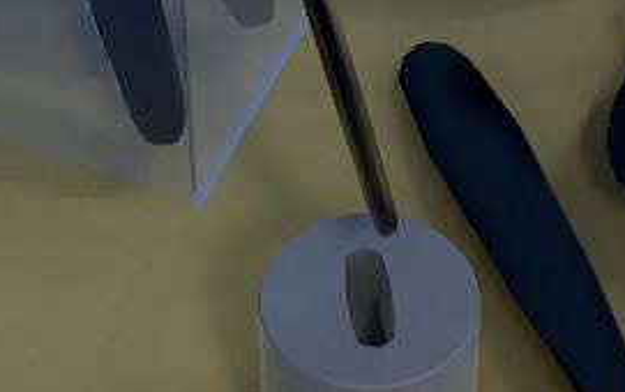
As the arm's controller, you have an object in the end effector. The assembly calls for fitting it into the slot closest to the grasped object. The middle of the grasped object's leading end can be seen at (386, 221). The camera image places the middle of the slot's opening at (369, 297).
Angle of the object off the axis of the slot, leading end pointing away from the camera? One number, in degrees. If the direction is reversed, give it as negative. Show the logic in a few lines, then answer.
If it were straight, the object would be seen about 39° from end-on
It's seen about 39° from end-on
Its rear end leans 39 - 39 = 0°
=> 0
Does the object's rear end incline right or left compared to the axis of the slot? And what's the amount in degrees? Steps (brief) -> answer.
Leading end at (386, 221)
30 mm back along its center line: (337, 61)
If it were straight, that would be at (387, 55)
The difference has a component of 50.2 px left
At about 8.83 px/mm, that's 50.2 / 8.83 = 5.7 mm
Its rear end leans asin(5.7 / 30) = 11° that way, so its leading end points right
=> left, 11 deg
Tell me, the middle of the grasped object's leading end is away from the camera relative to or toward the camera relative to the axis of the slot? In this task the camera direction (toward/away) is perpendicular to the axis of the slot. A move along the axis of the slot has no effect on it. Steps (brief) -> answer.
Leading end at (386, 221), slot at (369, 297)
Gap along the axis ≈ 13.9 mm
Pushed straight in, it lands at (385, 292)
Its miss has a component of 4.6 px away from the camera
Scale that way ≈ 6.42 px/mm
Offset = 4.6 / 6.42 = 0.7 mm
=> away
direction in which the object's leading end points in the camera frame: [0.20, 0.60, 0.77]
